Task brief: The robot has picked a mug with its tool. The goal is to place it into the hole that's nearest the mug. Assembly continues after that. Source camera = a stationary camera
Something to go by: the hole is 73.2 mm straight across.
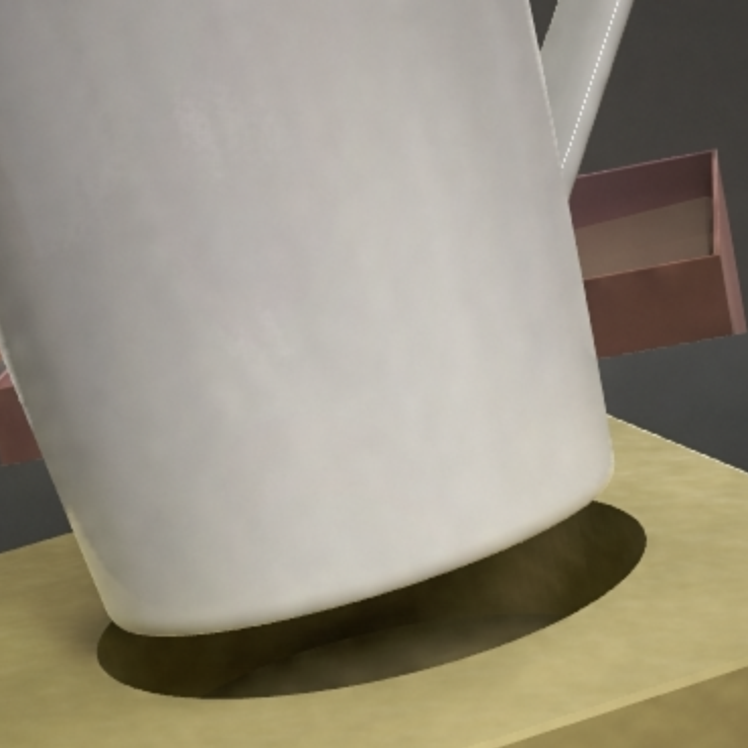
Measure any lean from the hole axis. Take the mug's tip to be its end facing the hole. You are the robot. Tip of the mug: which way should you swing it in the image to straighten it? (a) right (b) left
b
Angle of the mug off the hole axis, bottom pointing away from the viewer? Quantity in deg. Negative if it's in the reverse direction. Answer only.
-6
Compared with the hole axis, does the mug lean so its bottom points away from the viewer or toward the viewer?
toward
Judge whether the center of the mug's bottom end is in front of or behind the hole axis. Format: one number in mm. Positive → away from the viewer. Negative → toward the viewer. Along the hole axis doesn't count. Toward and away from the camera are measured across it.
+1.0
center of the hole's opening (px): (368, 588)
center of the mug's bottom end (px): (362, 546)
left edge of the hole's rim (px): (97, 648)
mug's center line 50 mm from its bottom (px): (251, 174)
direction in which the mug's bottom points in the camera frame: [0.29, 0.93, 0.22]
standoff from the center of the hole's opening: 5.4 mm
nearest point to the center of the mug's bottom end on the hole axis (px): (360, 549)
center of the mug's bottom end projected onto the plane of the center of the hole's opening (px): (371, 585)
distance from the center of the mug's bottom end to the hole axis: 1.1 mm
